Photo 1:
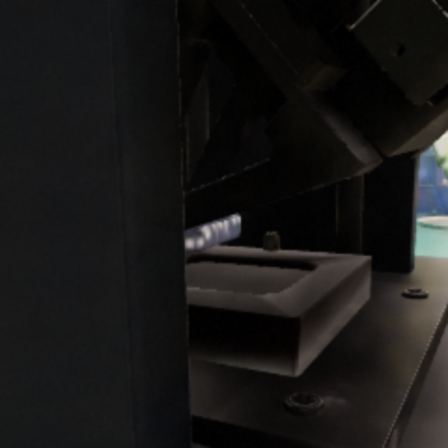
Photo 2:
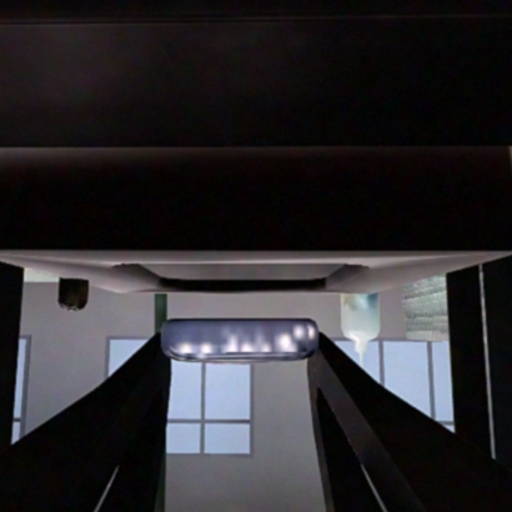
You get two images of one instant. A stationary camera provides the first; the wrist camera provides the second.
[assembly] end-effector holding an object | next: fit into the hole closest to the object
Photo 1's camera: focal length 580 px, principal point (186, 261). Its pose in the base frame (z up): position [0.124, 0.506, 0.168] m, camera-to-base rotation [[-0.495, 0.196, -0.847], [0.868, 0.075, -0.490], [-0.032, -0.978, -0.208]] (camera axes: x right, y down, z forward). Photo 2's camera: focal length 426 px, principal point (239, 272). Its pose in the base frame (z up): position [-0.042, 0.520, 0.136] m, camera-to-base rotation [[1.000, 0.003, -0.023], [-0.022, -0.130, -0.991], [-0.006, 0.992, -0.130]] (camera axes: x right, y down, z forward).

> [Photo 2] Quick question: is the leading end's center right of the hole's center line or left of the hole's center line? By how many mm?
Left, 0.9 mm

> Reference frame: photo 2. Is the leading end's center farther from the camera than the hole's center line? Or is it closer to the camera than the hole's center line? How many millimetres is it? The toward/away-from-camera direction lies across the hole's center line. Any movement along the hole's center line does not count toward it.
Farther, 23.6 mm

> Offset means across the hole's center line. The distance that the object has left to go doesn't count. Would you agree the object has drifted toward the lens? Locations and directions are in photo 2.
No

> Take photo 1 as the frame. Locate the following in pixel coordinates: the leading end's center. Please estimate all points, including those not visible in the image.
(167, 240)

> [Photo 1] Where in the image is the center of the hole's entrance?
(227, 270)

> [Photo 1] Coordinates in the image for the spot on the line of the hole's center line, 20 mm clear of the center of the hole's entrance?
(226, 210)

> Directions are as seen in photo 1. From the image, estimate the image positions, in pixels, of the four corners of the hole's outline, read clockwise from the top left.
(120, 279), (193, 251), (326, 262), (275, 296)

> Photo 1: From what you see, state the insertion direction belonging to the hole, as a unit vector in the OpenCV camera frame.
[0.03, 0.98, 0.21]

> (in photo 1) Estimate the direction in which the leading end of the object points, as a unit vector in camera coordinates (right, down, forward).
[0.04, 0.98, 0.21]

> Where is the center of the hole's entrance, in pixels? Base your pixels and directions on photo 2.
(241, 280)

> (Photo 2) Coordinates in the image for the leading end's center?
(238, 319)

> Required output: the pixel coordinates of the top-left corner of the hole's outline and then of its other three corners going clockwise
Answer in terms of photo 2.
(97, 263), (383, 263), (327, 290), (160, 290)

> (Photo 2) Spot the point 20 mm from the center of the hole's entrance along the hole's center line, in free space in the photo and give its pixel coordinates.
(241, 370)

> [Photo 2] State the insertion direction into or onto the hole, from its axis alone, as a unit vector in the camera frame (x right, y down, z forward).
[0.01, -0.99, 0.13]

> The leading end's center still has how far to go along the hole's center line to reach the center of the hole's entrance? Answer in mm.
8.4 mm

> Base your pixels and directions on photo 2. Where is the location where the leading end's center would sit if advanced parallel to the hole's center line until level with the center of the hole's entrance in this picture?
(238, 289)

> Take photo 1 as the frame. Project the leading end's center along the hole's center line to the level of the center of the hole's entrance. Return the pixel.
(168, 264)
